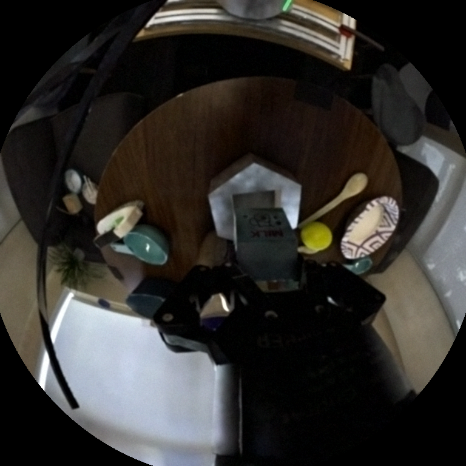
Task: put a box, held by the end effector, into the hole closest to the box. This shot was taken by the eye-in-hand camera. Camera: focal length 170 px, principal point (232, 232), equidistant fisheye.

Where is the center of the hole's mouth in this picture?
(257, 212)

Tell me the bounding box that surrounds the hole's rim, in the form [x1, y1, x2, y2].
[230, 189, 281, 232]

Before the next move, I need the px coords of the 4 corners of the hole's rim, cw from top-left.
(230, 194), (281, 189), (279, 227), (235, 232)

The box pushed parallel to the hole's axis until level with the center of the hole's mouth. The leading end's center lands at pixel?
(254, 216)

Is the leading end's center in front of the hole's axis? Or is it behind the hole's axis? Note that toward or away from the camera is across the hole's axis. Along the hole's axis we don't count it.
behind

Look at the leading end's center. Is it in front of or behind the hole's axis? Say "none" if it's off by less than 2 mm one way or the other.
behind

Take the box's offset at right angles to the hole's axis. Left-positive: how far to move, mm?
-4.0 mm

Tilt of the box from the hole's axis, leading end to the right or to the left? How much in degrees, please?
right, 0.1°

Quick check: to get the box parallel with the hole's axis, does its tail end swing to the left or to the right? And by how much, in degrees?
right, 0.1°

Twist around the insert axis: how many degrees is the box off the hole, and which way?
7.2°, clockwise

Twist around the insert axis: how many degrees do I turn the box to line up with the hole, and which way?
7.2°, counterclockwise

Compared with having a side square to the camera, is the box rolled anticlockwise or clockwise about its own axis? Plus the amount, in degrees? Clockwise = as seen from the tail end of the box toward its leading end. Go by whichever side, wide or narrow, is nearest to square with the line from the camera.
clockwise, 14.9°
